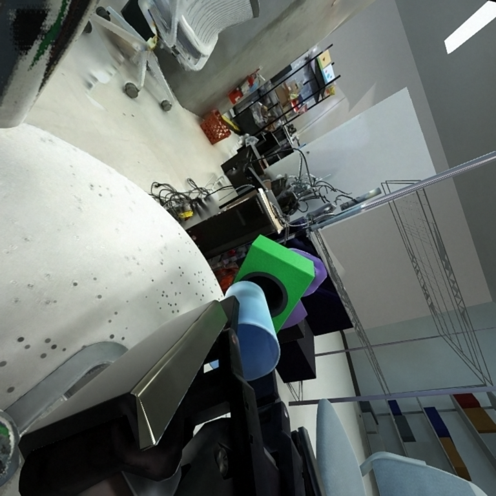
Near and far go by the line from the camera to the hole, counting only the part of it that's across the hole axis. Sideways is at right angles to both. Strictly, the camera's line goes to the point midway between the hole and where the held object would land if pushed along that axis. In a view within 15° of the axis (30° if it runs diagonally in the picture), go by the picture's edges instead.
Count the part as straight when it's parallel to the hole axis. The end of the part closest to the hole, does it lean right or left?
It leans left.

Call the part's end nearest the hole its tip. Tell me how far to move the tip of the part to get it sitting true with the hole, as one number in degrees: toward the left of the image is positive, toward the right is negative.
-14°

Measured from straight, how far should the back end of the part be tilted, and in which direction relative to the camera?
5°, away from the camera

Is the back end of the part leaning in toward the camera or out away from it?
toward

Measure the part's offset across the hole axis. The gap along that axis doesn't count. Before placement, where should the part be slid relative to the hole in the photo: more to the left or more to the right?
It should be slid more to the right.

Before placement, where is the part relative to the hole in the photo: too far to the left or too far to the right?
It's too far to the left.

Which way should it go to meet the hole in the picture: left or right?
Right
